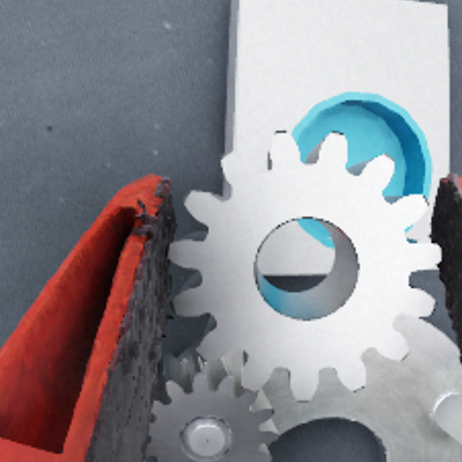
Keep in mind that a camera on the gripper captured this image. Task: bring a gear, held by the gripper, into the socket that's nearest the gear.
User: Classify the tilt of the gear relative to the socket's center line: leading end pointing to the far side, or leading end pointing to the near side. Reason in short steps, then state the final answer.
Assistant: If it were straight, the gear would be seen about 17° from end-on
It's seen about 7° from end-on
Its back end leans 17 - 7 = 10° to the near side, so its leading end points to the far side
=> Far side

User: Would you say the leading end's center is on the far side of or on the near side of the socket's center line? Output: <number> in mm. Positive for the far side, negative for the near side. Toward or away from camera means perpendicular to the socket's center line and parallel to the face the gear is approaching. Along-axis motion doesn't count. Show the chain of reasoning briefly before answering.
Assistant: Leading end at (295, 253), socket at (360, 172)
Gap along the axis ≈ 61.3 mm
Pushed straight in, it lands at (243, 222)
Its miss has a component of 105.4 px to the near side
Scale that way ≈ 3.21 px/mm
Offset = 105.4 / 3.21 = 32.8 mm
=> -32.8

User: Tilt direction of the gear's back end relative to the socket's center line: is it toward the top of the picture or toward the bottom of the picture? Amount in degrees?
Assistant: 1 degree up

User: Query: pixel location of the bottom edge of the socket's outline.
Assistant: (346, 244)

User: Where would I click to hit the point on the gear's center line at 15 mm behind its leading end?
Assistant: (301, 261)

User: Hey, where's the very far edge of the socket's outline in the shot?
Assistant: (424, 185)

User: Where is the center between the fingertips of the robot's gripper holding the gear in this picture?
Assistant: (299, 224)

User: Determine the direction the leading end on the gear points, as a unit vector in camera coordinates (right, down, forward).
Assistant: [-0.04, 0.15, 0.99]

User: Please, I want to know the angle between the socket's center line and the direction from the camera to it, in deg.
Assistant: 21

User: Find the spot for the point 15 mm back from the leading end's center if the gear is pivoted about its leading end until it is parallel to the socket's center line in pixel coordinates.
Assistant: (317, 266)
